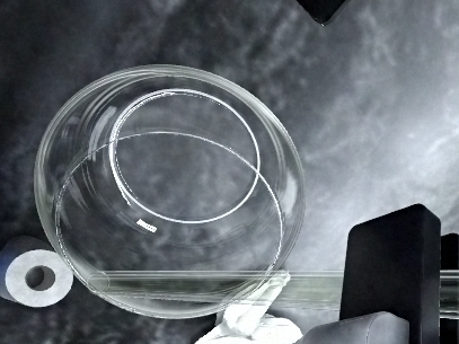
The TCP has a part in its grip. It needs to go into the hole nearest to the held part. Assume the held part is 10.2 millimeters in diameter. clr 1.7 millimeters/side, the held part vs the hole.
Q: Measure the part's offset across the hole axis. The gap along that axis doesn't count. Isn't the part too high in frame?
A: Yes
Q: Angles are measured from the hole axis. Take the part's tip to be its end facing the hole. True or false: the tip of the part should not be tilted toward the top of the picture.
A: False
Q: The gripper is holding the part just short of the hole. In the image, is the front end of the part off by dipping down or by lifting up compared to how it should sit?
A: down
